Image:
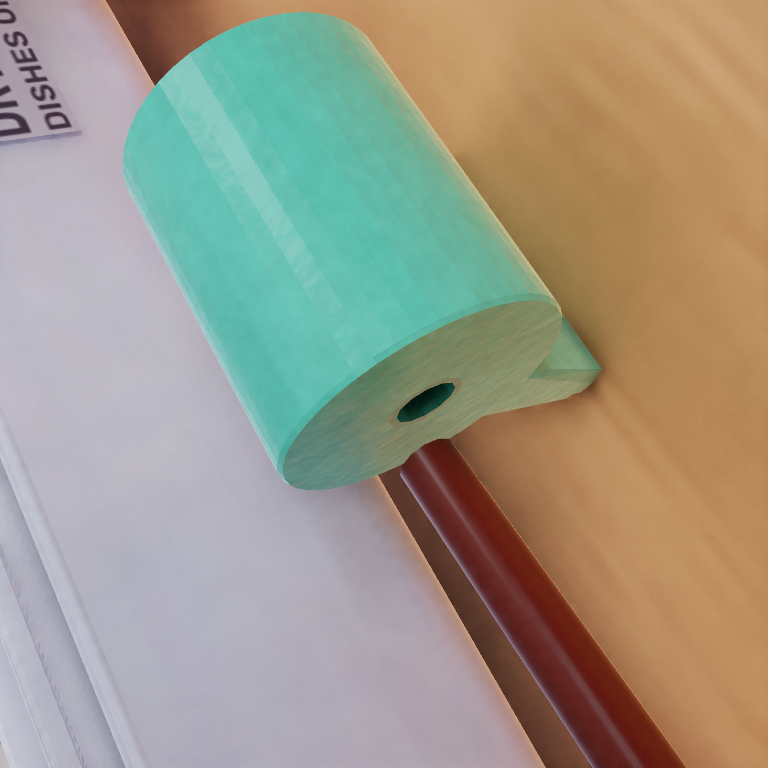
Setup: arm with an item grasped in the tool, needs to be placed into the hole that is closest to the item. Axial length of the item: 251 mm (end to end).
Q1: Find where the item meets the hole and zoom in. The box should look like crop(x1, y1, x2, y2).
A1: crop(130, 310, 580, 760)
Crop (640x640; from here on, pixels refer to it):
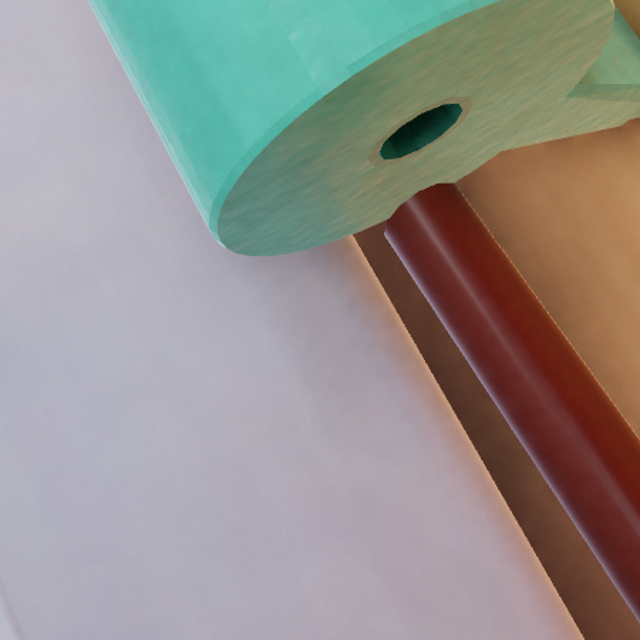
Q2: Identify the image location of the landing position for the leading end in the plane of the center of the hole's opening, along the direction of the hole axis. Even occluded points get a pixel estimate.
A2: (382,146)
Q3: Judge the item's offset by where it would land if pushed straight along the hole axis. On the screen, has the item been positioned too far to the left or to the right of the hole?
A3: It has been positioned too far to the left.
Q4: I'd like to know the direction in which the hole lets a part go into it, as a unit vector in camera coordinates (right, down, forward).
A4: [-0.48, -0.80, 0.35]
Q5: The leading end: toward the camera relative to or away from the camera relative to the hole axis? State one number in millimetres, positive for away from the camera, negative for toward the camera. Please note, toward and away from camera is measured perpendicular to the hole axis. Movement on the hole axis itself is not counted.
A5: -2
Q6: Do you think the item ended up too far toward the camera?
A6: Yes
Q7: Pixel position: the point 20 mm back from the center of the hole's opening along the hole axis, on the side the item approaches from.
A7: (560,358)
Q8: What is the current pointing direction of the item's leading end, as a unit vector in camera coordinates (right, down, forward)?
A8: [-0.49, -0.70, 0.52]
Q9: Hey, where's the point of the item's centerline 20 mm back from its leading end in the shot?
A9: (577,437)
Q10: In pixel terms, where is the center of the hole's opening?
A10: (420,131)
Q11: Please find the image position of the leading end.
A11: (422,212)
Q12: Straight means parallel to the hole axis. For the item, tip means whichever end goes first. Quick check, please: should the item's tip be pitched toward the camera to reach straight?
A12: Yes
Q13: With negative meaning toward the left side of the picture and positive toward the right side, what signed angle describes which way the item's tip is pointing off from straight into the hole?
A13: -3°
